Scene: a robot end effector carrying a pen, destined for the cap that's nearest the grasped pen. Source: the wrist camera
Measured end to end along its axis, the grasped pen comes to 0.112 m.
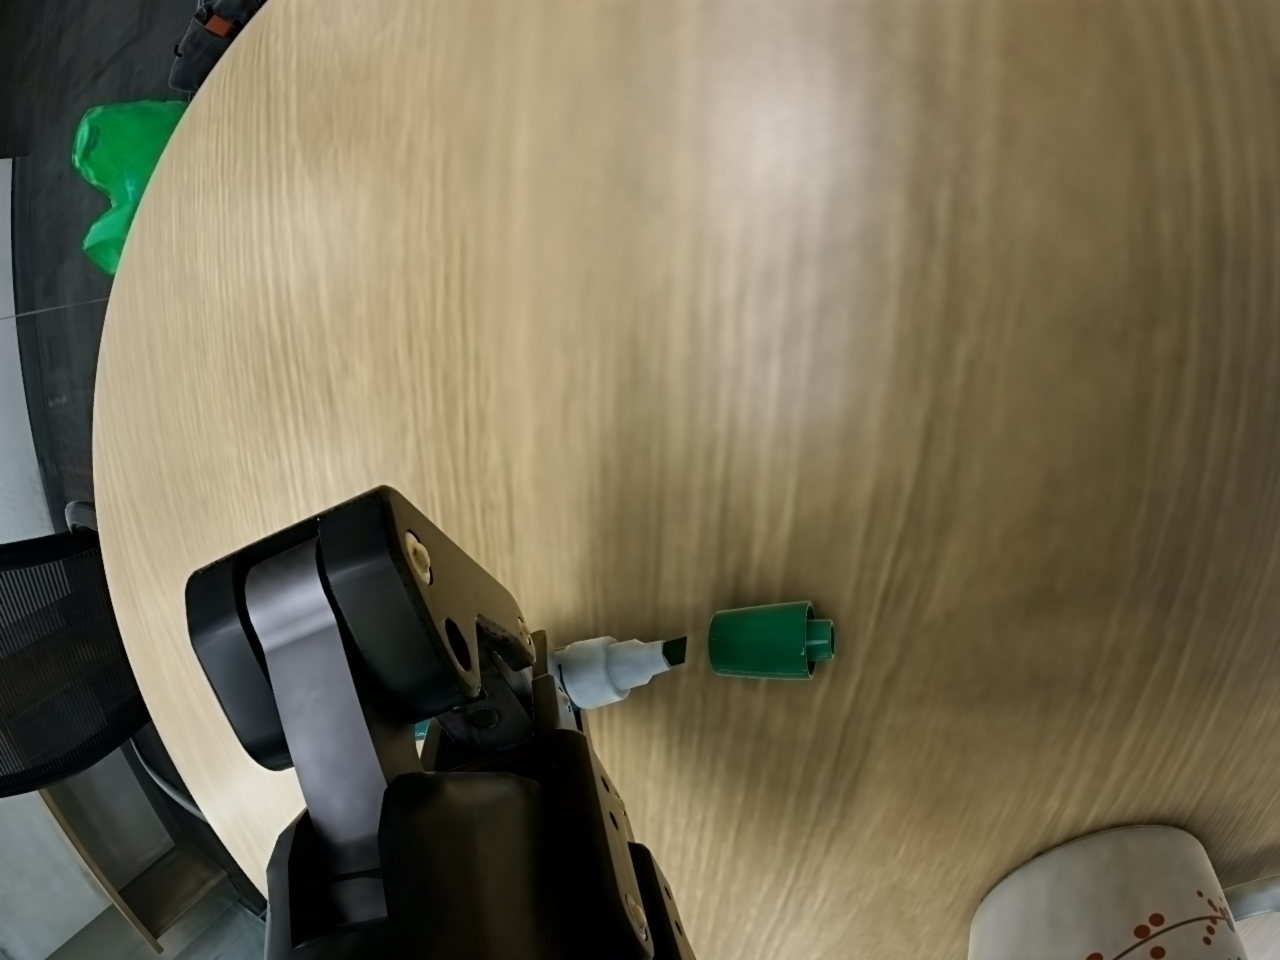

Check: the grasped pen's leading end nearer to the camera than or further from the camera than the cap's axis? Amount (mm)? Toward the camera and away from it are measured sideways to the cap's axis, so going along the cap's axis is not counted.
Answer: Nearer, 8.5 mm
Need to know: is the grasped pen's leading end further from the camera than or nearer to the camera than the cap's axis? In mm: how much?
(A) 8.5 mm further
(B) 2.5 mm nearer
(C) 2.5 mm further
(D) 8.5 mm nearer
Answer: D
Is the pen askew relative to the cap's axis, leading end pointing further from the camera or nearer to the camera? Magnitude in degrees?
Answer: Further, 3 degrees
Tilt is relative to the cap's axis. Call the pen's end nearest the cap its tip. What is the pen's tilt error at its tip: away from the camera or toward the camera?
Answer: The tip is off by 3° away from the camera.
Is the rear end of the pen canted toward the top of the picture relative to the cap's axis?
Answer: No
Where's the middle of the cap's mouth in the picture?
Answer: (717, 643)
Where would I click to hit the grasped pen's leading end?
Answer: (689, 645)
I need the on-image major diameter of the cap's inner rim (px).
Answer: 55 px
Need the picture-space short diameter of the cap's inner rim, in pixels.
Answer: 16 px
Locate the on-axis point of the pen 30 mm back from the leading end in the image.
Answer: (576, 673)
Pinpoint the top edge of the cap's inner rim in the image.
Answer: (717, 615)
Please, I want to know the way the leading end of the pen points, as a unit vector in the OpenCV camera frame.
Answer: [0.91, -0.32, -0.27]
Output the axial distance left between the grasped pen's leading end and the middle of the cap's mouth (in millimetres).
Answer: 4.3 mm
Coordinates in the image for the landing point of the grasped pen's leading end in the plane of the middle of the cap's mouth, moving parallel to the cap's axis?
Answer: (706, 645)
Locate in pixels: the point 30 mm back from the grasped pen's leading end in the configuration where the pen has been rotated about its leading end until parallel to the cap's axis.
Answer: (577, 644)
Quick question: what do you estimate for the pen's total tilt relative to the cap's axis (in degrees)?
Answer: 15 degrees
